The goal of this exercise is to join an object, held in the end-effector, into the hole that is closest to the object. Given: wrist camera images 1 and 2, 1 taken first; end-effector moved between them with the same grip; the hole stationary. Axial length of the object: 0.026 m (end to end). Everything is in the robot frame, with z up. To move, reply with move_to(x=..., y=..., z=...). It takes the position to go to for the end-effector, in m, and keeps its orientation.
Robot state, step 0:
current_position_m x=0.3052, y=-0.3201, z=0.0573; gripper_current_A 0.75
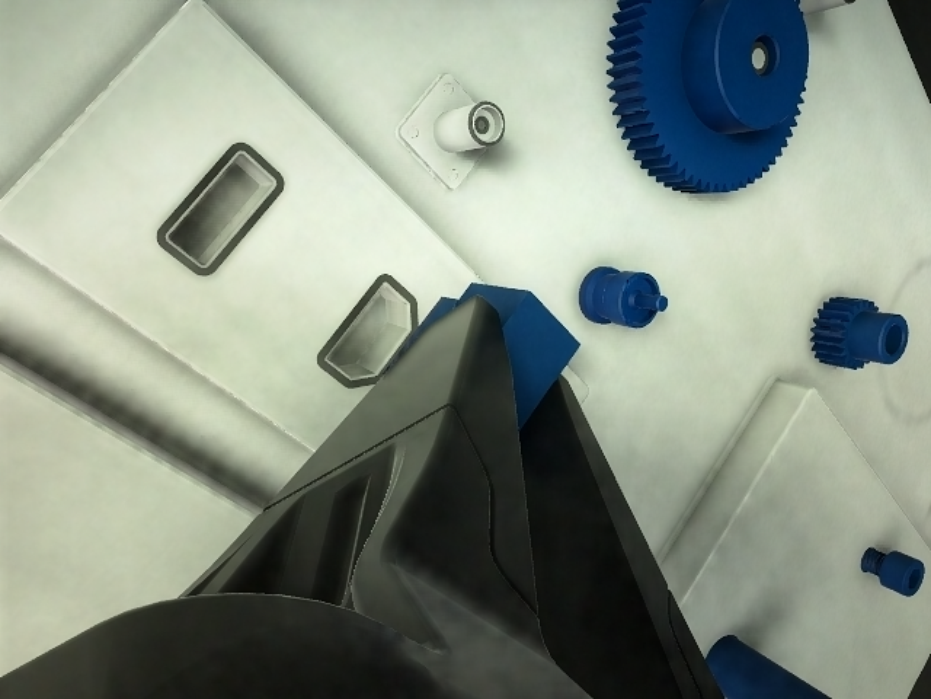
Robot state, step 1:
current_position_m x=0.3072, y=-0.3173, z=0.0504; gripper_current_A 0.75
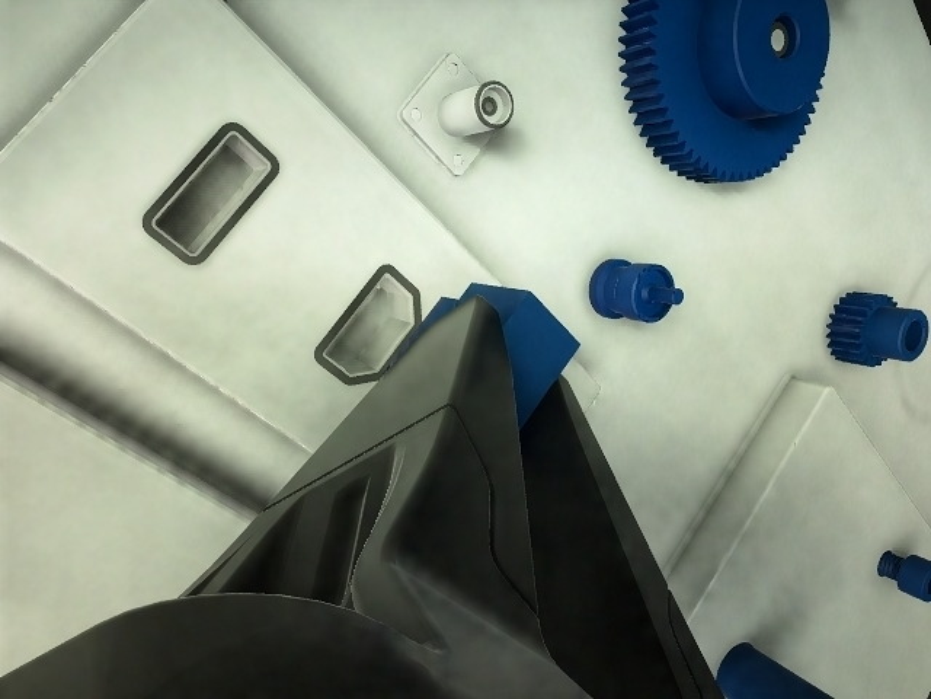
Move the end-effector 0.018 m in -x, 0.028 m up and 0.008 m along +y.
move_to(x=0.2892, y=-0.3093, z=0.0784)
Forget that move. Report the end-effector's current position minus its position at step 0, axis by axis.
x=0.0020, y=0.0028, z=-0.0069
